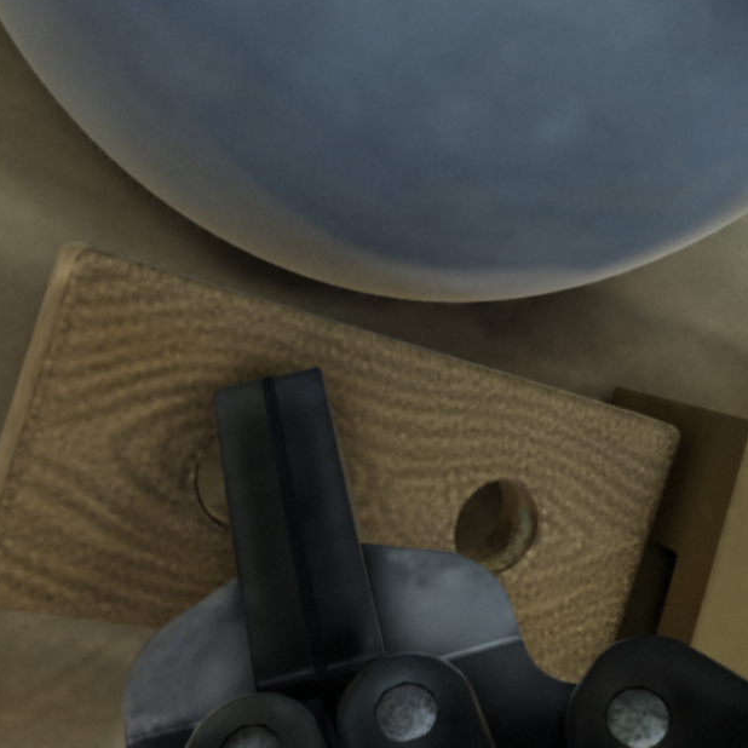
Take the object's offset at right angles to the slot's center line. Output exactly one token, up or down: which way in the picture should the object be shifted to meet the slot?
down
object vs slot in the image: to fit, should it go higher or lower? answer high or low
low
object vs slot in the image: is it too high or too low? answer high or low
high
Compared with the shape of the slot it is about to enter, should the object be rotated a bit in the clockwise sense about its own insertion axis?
No
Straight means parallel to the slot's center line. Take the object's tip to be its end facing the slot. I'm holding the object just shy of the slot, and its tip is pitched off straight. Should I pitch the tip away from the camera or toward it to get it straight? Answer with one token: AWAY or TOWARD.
TOWARD
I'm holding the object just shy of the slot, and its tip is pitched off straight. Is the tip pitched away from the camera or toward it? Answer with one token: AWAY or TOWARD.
AWAY
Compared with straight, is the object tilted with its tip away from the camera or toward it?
It's tilted with its tip away from the camera.
